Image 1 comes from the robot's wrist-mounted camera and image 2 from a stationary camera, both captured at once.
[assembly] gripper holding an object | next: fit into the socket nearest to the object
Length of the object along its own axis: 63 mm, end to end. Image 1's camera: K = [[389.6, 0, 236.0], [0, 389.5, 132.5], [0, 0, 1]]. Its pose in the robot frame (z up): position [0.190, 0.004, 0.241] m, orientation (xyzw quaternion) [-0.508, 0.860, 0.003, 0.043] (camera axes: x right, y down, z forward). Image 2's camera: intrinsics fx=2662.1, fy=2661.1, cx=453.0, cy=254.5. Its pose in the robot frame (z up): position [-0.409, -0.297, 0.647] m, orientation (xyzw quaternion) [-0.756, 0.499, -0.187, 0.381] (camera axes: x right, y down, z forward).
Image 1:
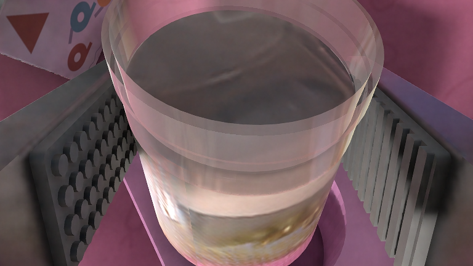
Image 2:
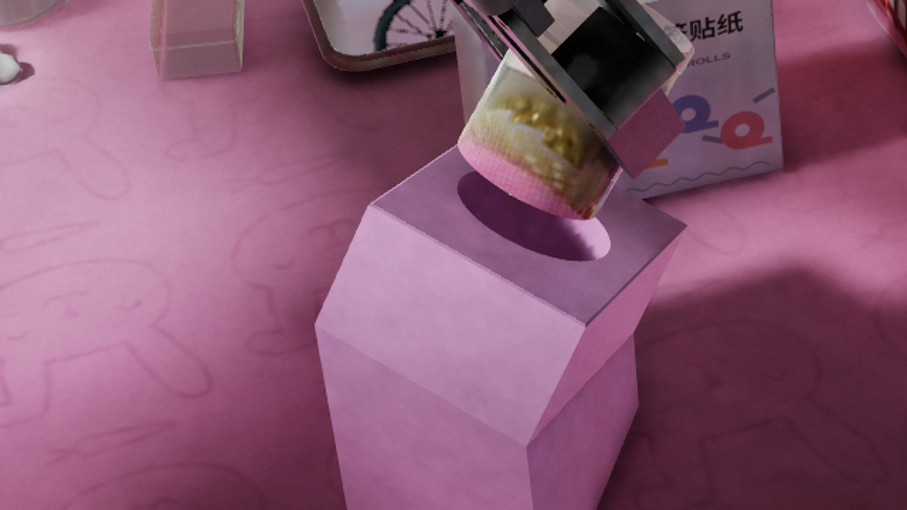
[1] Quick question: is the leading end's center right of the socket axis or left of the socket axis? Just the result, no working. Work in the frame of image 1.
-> Left
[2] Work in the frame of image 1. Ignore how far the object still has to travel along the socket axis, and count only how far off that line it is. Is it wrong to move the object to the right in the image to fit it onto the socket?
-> No
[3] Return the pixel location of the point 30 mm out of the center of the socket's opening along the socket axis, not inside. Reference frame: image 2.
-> [572, 135]
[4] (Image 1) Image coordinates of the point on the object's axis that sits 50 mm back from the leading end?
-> [238, 72]
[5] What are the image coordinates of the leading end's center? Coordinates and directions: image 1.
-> [235, 193]
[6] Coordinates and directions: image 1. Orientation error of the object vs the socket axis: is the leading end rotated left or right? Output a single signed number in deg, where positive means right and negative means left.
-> 1
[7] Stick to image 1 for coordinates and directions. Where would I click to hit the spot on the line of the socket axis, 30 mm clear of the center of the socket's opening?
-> [272, 159]
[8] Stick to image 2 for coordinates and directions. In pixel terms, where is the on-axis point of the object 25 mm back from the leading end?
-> [563, 113]
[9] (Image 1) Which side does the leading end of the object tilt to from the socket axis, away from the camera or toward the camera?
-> Toward
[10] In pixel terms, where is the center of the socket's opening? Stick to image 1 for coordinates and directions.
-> [264, 204]
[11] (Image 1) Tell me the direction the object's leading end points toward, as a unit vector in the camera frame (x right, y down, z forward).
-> [-0.02, 0.65, 0.76]
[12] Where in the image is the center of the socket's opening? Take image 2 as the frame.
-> [534, 214]
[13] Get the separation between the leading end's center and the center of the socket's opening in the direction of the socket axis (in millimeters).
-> 7.5 mm
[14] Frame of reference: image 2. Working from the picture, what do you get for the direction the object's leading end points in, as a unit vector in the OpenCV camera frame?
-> [-0.47, 0.83, 0.31]
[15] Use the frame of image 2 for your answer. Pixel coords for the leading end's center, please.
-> [526, 179]
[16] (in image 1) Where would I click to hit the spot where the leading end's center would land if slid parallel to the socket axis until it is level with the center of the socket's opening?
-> [235, 202]
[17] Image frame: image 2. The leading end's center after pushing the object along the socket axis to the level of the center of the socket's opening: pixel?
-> [517, 198]
